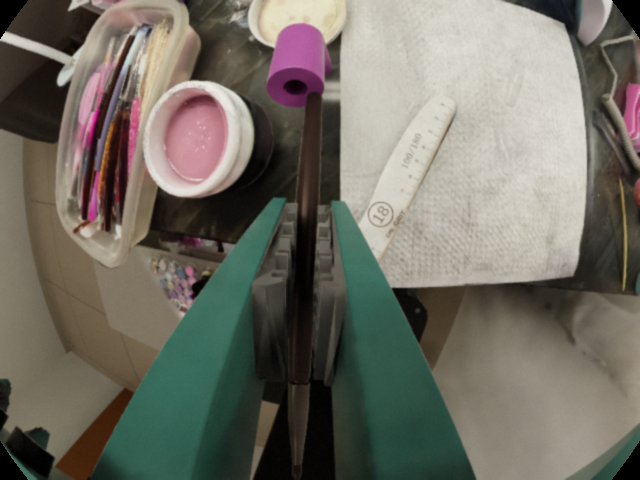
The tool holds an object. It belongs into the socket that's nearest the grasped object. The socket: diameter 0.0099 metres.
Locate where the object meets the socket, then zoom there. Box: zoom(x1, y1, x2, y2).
zoom(280, 50, 380, 150)
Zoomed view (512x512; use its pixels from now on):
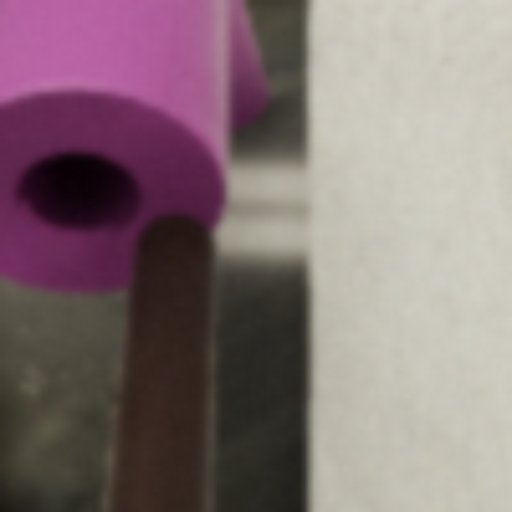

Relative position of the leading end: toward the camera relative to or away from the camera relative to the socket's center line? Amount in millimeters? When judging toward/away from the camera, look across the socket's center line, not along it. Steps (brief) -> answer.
Leading end at (177, 229), socket at (77, 198)
Gap along the axis ≈ 0.2 mm
Pushed straight in, it lands at (177, 228)
Its miss has a component of 24.9 px away from the camera
Scale that way ≈ 8.78 px/mm
Offset = 24.9 / 8.78 = 2.8 mm
Answer: 2.8 mm away

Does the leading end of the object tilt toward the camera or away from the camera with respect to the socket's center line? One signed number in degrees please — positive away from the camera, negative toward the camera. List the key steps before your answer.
Leading end at (177, 229)
20 mm back along its center line: (162, 432)
If it were straight, that would be at (171, 418)
The difference has a component of 16.2 px away from the camera
At about 8.25 px/mm, that's 16.2 / 8.25 = 2.0 mm
Its rear end leans asin(2.0 / 20) = 6° that way, so its leading end points toward the camera
Answer: -6

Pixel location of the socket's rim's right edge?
(142, 201)

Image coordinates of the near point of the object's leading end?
(180, 205)

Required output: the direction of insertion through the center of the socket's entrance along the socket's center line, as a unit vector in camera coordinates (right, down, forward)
[0.01, -0.97, 0.25]

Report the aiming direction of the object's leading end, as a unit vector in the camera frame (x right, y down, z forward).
[0.05, -0.99, 0.15]

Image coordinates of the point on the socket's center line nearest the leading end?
(77, 199)

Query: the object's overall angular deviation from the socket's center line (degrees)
6
